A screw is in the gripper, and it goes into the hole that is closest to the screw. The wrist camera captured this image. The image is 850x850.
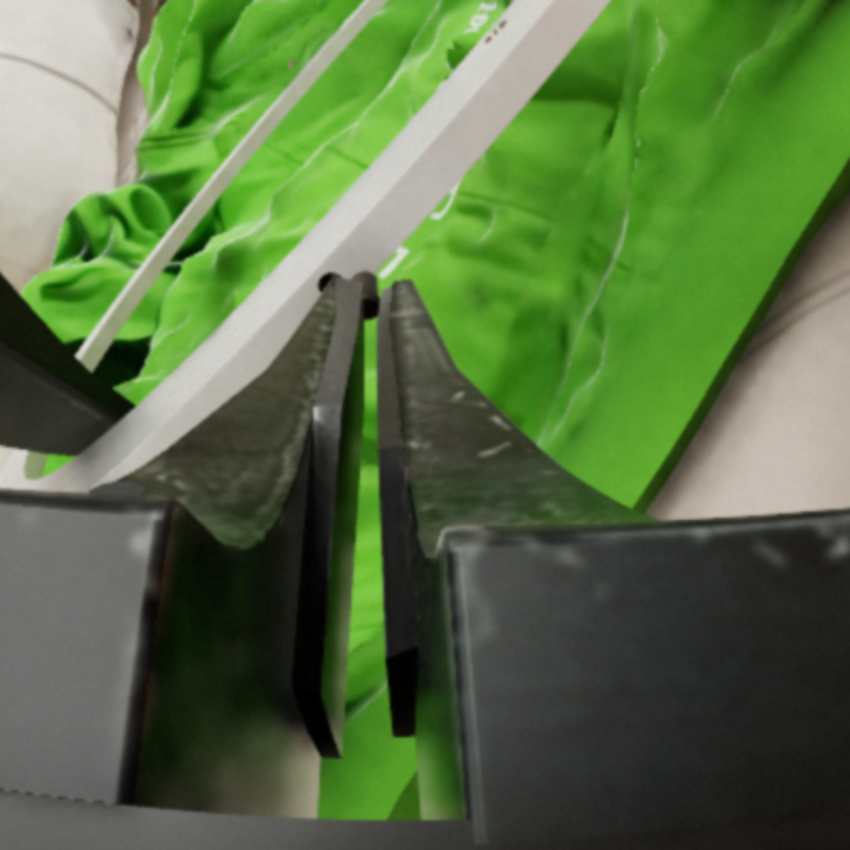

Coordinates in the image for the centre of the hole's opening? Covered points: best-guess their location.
[331, 285]
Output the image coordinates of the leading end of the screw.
[364, 282]
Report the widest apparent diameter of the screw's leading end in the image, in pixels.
27 px
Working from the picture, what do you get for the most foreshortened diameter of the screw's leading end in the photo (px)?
21 px
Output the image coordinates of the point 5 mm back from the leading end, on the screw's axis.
[365, 301]
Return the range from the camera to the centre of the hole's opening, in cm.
16.5 cm
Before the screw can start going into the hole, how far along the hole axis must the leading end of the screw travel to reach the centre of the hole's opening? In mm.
5 mm
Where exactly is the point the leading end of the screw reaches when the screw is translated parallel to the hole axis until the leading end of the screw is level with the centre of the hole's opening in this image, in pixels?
[364, 270]
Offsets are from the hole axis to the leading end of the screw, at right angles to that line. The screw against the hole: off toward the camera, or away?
toward the camera
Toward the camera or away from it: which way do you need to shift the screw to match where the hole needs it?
Away
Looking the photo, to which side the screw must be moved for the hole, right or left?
Left
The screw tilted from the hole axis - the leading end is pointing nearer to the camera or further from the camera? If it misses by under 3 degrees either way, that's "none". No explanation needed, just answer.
Nearer
